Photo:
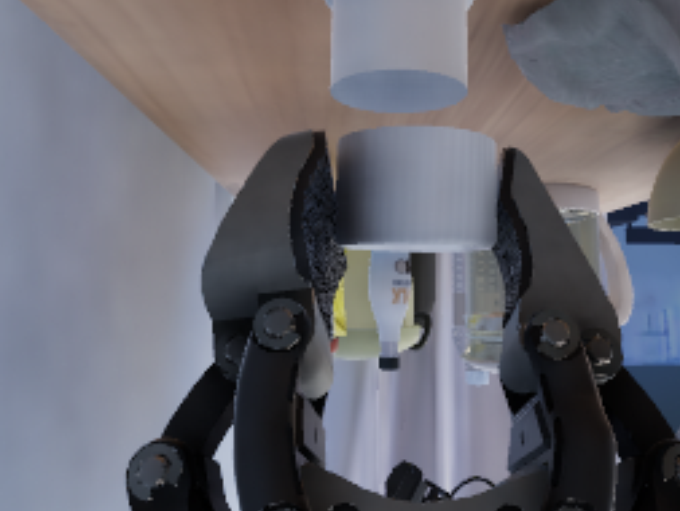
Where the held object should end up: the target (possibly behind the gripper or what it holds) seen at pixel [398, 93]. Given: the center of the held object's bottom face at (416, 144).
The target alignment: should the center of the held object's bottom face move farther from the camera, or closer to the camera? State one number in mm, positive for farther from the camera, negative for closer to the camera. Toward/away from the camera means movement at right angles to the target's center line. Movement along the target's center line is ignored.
-1.8
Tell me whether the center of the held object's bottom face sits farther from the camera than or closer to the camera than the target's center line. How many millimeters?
farther, 1.8 mm
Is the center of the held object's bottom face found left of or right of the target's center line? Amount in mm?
right, 4.0 mm
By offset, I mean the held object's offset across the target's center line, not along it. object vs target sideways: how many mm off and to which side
4.0 mm, right
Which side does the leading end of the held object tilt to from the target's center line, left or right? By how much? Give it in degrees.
right, 1°
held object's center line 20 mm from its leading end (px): (415, 230)
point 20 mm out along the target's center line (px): (398, 177)
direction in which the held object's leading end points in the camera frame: [0.02, -0.99, 0.16]
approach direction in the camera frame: [0.01, -0.98, 0.18]
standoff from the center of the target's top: 11.8 mm
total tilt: 1°
